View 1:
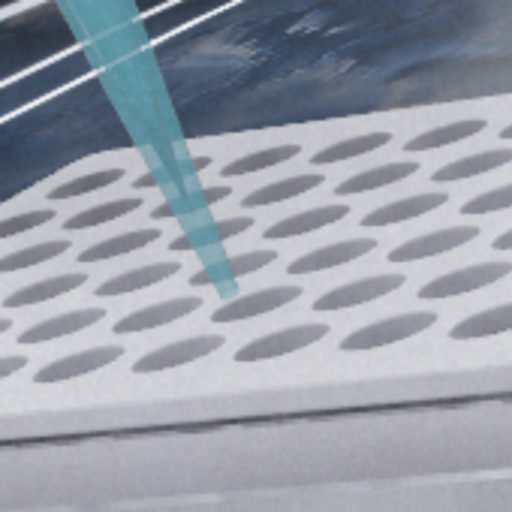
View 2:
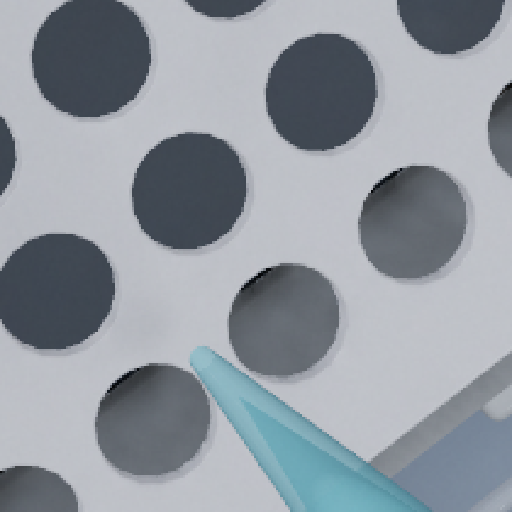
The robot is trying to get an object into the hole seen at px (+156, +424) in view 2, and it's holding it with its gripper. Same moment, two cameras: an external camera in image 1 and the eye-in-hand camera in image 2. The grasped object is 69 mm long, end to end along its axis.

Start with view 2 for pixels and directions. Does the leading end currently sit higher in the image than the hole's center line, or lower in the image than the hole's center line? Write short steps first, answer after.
Leading end at (201, 357), hole at (156, 424)
Gap along the axis ≈ 3.4 mm
Pushed straight in, it lands at (190, 347)
Its miss has a component of 75.1 px toward the top of the picture
Scale that way ≈ 15.4 px/mm
Offset = 75.1 / 15.4 = 4.9 mm
Final answer: higher

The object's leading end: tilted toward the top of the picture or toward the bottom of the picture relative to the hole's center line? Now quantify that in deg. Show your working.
Leading end at (201, 357)
20 mm back along its center line: (315, 473)
If it were straight, that would be at (272, 430)
The difference has a component of 48.0 px toward the bottom of the picture
At about 17.45 px/mm, that's 48.0 / 17.45 = 2.8 mm
Its tail end leans asin(2.8 / 20) = 8° that way, so its leading end points toward the top of the picture
Final answer: up, 8 degrees

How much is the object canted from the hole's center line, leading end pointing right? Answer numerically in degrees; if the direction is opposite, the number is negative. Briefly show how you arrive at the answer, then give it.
Leading end at (201, 357)
20 mm back along its center line: (315, 473)
If it were straight, that would be at (272, 430)
The difference has a component of 44.1 px right
At about 17.51 px/mm, that's 44.1 / 17.51 = 2.5 mm
Its tail end leans asin(2.5 / 20) = 7° that way, so its leading end points left
Final answer: -7
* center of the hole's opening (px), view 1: (178, 352)
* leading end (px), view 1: (230, 294)
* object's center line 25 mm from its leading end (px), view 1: (104, 16)
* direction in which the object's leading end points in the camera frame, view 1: [0.39, 0.85, 0.35]
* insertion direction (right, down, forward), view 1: [0.30, 0.93, 0.20]
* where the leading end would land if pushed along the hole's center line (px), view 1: (243, 334)

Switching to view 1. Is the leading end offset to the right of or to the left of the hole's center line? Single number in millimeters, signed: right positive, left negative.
5.3

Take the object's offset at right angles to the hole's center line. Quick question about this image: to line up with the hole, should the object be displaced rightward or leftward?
It should be displaced leftward.

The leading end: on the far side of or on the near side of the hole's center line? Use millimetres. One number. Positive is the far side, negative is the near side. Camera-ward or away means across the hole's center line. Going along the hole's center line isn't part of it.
-1.1

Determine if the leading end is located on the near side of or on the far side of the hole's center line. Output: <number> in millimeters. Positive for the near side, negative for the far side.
1.1
